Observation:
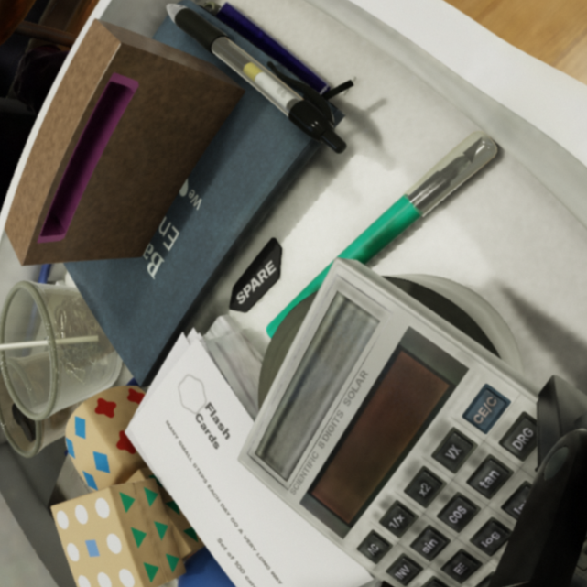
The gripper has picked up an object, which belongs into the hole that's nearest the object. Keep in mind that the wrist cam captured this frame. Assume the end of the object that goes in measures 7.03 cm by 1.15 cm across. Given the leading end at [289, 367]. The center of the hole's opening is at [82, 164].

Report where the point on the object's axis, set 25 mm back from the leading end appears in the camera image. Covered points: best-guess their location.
[359, 423]

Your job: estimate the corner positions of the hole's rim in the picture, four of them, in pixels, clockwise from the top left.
[109, 81], [136, 88], [64, 235], [40, 236]

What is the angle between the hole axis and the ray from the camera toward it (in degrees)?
42

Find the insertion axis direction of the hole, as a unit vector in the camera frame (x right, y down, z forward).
[-0.67, -0.73, 0.15]

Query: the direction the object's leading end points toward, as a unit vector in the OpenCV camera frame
[-0.78, -0.58, 0.25]

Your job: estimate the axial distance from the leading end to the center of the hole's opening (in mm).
116.3

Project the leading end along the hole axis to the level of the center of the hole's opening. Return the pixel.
[103, 137]

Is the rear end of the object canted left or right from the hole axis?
right

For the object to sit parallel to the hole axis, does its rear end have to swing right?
no

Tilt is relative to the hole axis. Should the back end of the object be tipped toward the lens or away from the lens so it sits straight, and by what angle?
Away from the lens, 9°

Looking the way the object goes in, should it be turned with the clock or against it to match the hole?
With it

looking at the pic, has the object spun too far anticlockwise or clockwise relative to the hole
anticlockwise

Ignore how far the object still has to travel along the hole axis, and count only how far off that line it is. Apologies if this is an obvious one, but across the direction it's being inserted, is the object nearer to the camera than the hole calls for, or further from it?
nearer
